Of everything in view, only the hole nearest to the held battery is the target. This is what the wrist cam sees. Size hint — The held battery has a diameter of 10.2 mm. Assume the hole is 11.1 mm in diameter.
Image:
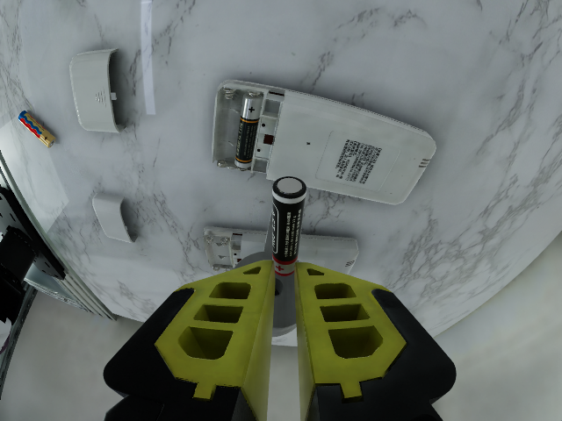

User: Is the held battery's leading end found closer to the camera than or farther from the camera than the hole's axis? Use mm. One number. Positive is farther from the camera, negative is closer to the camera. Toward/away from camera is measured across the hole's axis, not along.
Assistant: -5.8
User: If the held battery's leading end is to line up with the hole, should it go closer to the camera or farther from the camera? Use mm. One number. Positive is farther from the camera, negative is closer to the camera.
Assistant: 5.8
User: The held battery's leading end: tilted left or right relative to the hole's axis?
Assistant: right
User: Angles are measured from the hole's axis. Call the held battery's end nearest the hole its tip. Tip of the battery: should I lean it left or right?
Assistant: Left.
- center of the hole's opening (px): x=273, y=286
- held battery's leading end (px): x=284, y=268
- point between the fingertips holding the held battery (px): x=285, y=266
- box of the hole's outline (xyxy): [262, 277, 283, 295]
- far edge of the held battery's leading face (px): x=287, y=259
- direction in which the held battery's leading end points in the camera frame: [-0.03, 0.72, 0.70]
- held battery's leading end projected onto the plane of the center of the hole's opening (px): x=272, y=296
